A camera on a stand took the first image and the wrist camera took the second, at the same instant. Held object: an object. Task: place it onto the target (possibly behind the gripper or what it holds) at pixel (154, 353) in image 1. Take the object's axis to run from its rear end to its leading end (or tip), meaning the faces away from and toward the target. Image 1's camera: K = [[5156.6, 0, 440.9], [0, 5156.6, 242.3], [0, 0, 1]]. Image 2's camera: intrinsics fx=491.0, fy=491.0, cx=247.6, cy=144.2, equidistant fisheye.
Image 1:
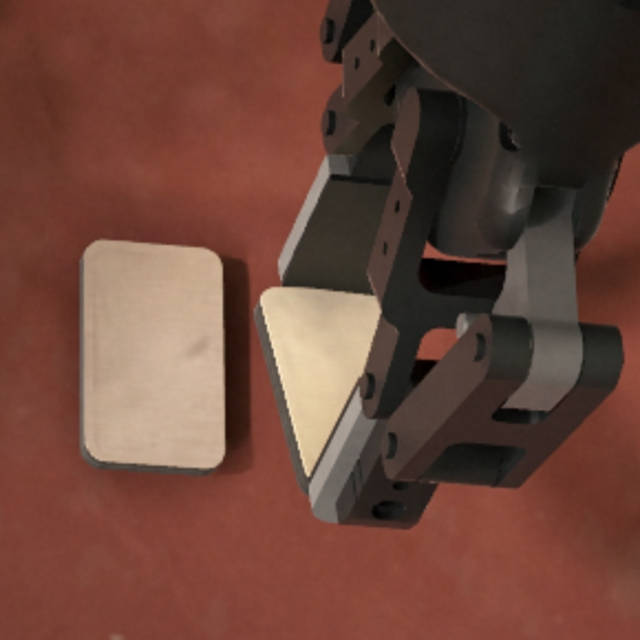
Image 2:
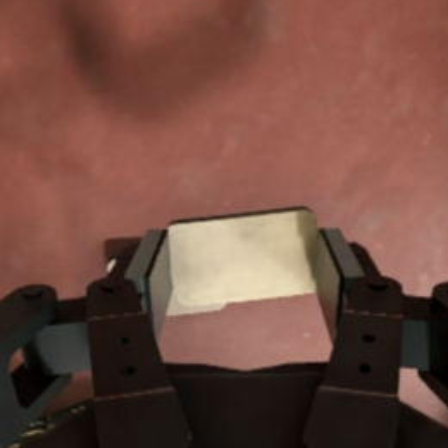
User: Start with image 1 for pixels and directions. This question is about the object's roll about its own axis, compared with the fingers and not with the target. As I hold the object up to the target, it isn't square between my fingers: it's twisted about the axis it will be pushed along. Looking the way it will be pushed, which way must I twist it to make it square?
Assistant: Clockwise
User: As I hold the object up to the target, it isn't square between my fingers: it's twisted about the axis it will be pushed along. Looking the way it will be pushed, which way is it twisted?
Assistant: Counterclockwise
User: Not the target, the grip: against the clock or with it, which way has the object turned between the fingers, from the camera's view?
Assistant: against
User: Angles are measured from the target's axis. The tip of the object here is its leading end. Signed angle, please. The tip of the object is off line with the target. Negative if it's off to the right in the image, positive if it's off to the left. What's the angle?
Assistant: 5°
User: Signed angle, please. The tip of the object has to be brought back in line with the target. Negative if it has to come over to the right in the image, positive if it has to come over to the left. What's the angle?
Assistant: -5°
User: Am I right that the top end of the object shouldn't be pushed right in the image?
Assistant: Yes
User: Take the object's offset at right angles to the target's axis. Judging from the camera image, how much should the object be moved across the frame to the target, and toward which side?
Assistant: 30 mm toward the left
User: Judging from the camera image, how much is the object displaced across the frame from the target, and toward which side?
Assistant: 30 mm toward the right
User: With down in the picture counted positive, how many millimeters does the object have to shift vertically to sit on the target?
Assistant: -20 mm
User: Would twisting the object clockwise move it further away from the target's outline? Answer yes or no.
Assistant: No
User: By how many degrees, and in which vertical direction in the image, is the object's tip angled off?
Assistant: 16° down
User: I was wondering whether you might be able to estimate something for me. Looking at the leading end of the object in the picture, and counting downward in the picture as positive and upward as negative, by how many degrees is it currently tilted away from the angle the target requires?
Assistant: +16°
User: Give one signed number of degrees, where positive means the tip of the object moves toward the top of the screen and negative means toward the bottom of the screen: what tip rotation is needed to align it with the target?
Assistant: 16
